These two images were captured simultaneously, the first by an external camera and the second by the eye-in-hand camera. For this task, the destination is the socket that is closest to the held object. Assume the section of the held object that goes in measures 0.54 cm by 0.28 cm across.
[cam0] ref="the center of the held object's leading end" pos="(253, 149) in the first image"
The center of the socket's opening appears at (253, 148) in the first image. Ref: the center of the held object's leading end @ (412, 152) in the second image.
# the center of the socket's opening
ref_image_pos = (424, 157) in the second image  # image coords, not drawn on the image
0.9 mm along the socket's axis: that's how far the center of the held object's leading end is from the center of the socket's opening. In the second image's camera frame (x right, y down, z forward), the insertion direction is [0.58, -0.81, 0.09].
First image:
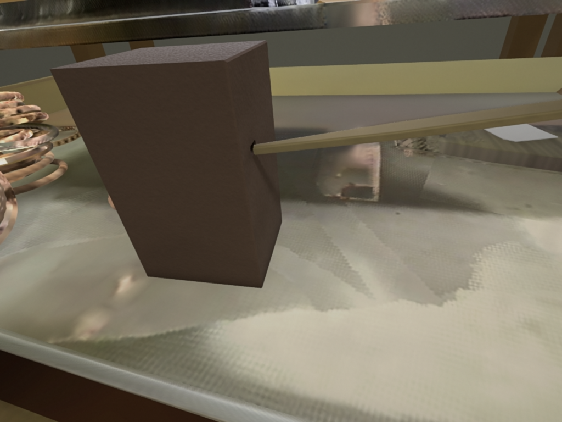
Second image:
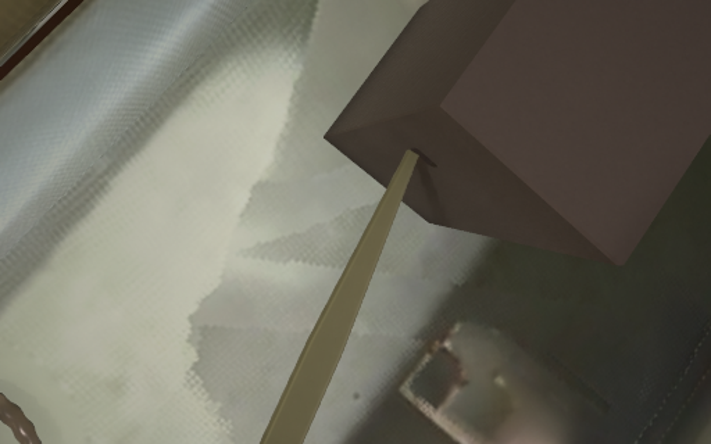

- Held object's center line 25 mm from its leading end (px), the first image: (335, 139)
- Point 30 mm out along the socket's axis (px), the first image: (350, 149)
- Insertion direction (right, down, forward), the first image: [-0.98, -0.05, 0.19]
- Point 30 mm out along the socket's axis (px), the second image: (337, 278)
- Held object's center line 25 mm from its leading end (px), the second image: (361, 266)
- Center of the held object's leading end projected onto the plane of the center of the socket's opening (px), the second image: (415, 149)
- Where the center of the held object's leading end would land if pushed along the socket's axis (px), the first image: (250, 149)
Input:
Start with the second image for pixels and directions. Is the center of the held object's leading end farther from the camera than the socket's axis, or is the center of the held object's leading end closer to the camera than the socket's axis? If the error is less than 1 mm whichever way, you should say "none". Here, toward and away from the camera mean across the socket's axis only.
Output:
Closer
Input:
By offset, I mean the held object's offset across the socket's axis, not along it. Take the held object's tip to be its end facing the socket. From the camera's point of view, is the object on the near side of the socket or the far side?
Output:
The near side.
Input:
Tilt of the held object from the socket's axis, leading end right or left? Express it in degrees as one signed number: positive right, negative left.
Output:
-11
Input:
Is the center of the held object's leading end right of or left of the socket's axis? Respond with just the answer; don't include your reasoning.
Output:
Left
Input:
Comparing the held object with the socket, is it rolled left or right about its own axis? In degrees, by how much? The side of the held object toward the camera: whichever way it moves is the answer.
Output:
5° left
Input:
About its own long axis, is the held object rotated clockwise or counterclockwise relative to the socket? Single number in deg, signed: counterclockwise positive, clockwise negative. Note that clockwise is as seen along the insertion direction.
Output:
+5
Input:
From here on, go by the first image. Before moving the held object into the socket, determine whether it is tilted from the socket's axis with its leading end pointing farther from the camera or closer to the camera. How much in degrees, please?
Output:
8° closer
